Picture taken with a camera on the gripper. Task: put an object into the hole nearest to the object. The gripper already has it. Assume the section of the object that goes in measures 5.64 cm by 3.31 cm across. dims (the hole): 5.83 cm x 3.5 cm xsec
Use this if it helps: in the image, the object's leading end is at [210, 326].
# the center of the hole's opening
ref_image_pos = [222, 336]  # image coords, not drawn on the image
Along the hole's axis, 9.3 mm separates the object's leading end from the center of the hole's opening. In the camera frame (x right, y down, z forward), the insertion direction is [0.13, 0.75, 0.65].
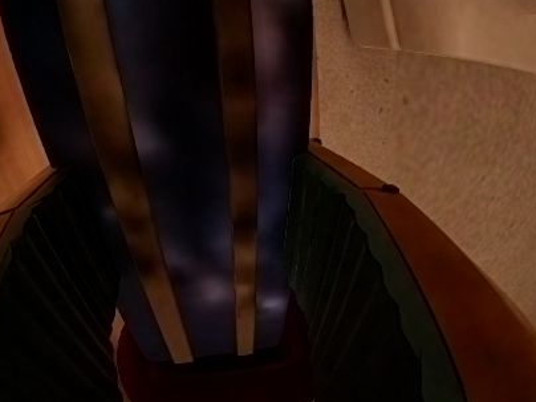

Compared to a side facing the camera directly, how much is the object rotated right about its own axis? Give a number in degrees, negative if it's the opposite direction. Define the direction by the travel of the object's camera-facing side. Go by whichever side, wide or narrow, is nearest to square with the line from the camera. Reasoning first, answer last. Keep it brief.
Across its leading end, its midline runs from [147, 333] to [273, 317]
Square to the camera, that would run from [147, 336] to [273, 315]
So it's rolled about 3° left
=> -3

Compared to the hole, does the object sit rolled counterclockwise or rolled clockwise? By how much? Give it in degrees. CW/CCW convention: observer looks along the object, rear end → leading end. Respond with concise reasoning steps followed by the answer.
Across its leading end, its midline runs from [147, 333] to [273, 317]
Matched to the hole, that would run from [147, 332] to [274, 318]
So it's rolled about 1° counterclockwise
=> 1 degree counterclockwise

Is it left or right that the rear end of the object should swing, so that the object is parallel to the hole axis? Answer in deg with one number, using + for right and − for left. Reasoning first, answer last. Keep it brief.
Leading end at [210, 326]
50 mm back along its center line: [196, 242]
If it were straight, that would be at [192, 235]
The difference has a component of 2.4 px right
At about 3.17 px/mm, that's 2.4 / 3.17 = 0.8 mm
Its rear end leans asin(0.8 / 50) = 1° that way, so its leading end points left
=> -1

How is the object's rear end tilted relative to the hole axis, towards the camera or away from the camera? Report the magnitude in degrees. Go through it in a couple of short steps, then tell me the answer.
If it were straight, the object would be seen about 36° from end-on
It's seen about 32° from end-on
Its rear end leans 36 - 32 = 4° towards the camera, so its leading end points away from the camera
=> 4 degrees towards

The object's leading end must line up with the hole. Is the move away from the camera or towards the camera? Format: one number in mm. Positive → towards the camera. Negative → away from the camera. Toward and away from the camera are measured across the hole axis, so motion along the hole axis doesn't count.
-0.2
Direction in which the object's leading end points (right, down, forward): [0.11, 0.71, 0.70]
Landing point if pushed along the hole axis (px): [212, 338]
